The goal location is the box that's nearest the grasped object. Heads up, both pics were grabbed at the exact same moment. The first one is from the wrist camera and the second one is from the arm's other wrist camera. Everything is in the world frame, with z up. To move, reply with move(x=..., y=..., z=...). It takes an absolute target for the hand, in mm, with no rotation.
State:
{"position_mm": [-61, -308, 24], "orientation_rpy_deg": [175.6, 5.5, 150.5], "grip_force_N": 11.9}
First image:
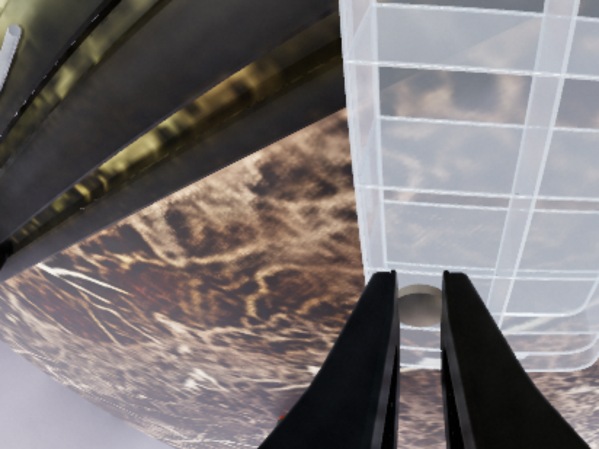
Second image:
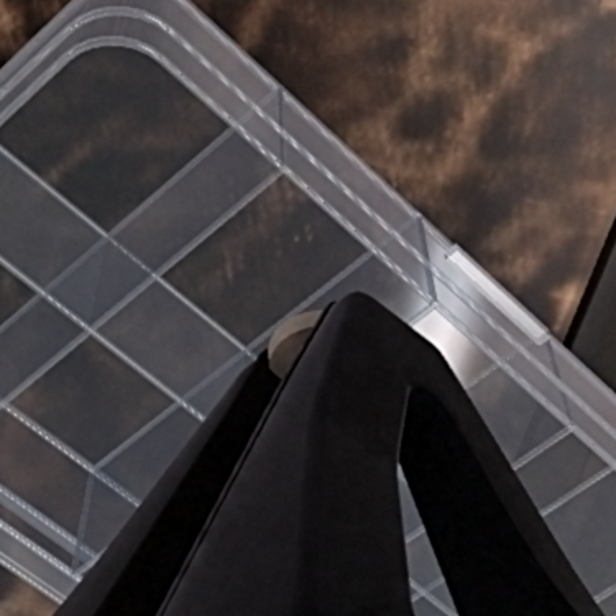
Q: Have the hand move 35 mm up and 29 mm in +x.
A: move(x=-32, y=-308, z=59)
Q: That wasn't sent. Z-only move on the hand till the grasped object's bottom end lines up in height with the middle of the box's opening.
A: move(x=-61, y=-308, z=22)
